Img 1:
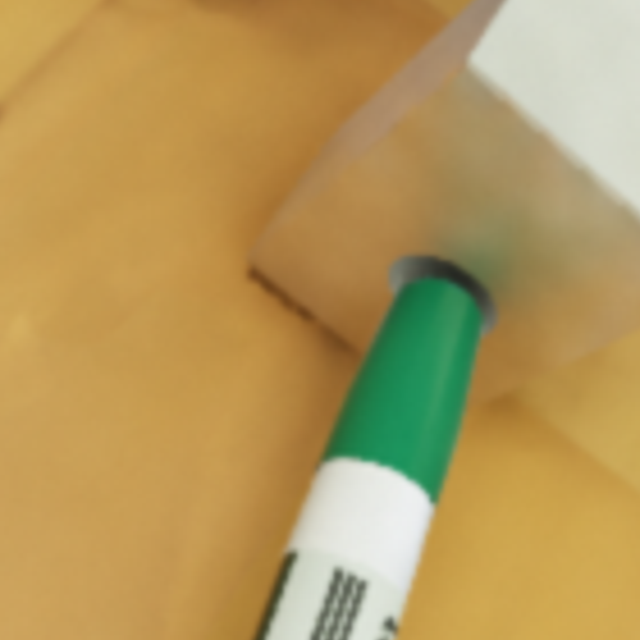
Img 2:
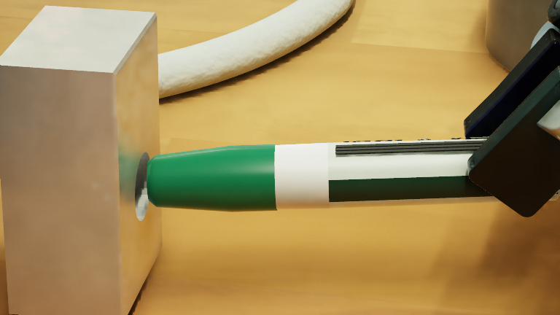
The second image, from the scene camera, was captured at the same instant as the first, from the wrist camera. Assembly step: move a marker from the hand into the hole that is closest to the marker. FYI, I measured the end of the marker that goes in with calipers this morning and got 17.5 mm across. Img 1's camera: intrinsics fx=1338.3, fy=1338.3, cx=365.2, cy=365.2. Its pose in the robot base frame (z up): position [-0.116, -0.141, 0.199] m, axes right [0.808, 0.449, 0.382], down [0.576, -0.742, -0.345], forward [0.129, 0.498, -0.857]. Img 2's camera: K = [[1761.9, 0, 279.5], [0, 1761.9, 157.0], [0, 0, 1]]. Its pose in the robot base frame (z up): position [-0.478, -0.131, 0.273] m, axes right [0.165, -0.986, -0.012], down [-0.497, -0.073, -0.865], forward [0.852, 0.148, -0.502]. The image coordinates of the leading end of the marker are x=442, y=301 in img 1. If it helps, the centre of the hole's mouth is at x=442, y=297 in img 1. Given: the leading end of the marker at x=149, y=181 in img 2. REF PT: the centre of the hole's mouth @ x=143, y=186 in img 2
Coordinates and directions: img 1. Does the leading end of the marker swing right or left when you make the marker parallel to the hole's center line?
right
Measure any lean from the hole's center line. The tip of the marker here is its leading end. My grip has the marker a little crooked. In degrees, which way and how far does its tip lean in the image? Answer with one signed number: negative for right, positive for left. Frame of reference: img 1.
8.0°
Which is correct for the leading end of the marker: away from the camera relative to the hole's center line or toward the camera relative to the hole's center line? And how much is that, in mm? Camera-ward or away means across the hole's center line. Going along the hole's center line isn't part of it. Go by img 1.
toward, 1.7 mm
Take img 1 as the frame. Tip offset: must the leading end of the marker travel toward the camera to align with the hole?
no
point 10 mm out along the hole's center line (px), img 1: x=414, y=345
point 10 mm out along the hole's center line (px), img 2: x=179, y=189
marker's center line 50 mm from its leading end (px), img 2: x=336, y=177
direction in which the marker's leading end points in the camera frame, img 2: [-1.00, 0.02, 0.05]
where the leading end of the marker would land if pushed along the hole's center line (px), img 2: x=142, y=180
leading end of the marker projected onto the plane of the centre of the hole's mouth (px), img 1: x=447, y=293
